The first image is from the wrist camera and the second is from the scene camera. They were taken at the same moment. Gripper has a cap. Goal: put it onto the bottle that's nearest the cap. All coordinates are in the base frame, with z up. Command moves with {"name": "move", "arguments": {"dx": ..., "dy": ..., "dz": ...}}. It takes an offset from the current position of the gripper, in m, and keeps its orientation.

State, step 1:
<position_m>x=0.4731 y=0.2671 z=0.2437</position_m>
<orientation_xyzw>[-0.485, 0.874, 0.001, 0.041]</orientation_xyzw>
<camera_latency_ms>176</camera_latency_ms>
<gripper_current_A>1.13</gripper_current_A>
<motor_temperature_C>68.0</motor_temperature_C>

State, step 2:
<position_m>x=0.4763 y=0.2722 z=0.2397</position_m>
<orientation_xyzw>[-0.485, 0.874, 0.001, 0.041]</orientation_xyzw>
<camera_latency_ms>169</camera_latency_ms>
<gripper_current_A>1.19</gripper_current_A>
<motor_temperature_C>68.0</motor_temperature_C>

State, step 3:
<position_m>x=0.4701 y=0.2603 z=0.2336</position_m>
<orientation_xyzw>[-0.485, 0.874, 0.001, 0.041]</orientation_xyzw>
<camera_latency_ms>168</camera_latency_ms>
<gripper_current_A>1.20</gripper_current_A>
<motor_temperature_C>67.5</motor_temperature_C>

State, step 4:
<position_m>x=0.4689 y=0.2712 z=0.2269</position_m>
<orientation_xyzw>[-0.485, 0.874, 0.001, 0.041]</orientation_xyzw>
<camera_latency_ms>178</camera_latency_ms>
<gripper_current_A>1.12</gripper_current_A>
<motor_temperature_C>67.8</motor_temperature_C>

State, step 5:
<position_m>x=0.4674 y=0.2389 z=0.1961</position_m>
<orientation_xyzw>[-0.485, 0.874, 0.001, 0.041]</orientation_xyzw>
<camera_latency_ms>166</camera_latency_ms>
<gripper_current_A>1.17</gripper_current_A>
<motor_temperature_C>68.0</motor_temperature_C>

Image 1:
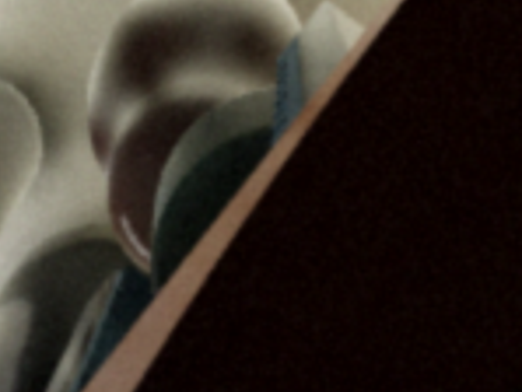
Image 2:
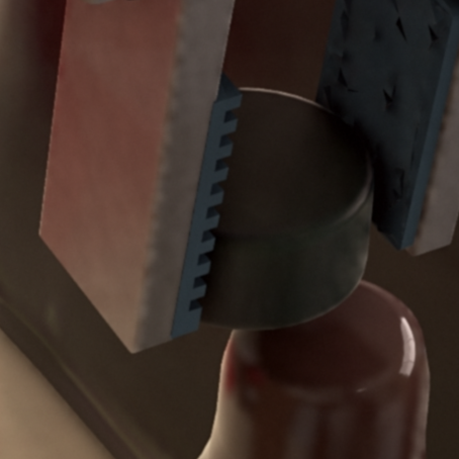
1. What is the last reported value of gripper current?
1.17 A
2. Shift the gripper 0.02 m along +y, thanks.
{"name": "move", "arguments": {"dx": 0.0000, "dy": 0.0200, "dz": 0.0000}}
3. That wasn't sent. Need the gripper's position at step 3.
x=0.4701 y=0.2603 z=0.2336
